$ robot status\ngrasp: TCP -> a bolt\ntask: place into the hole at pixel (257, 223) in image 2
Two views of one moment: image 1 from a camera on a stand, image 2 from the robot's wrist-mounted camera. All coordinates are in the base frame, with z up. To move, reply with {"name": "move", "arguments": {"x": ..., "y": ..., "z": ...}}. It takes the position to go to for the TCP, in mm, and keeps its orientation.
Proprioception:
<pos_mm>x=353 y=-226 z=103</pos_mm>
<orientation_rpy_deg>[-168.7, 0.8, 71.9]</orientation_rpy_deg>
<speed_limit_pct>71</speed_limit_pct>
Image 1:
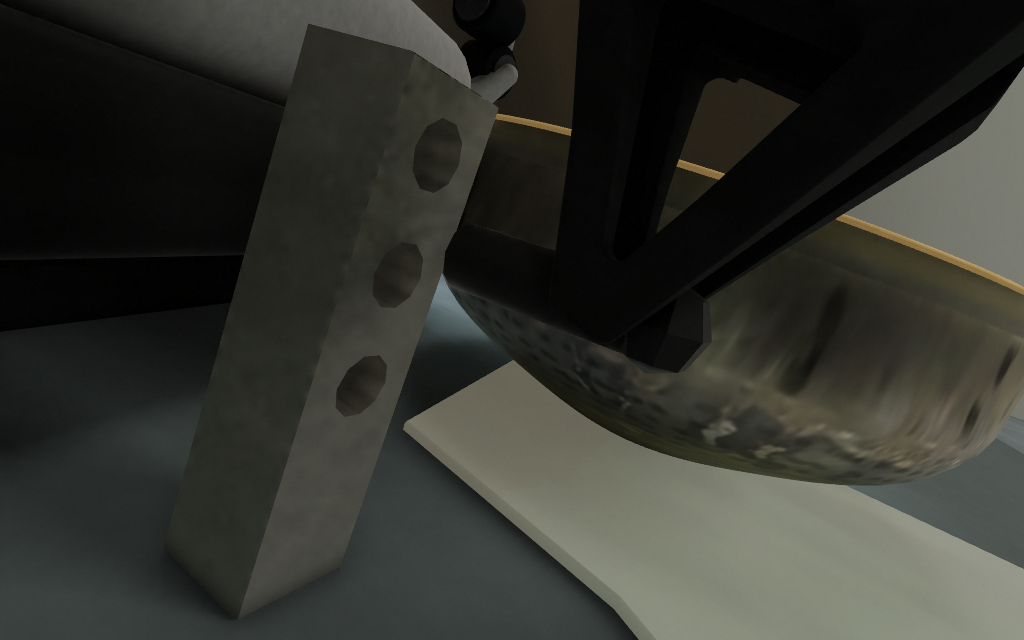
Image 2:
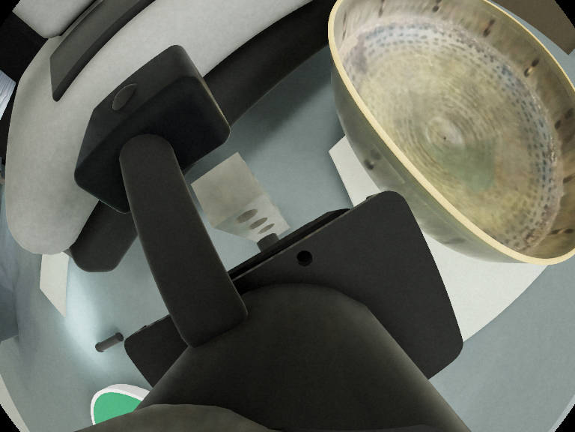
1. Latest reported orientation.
[-168.7, 0.8, 71.9]

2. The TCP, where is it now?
x=353 y=-226 z=103
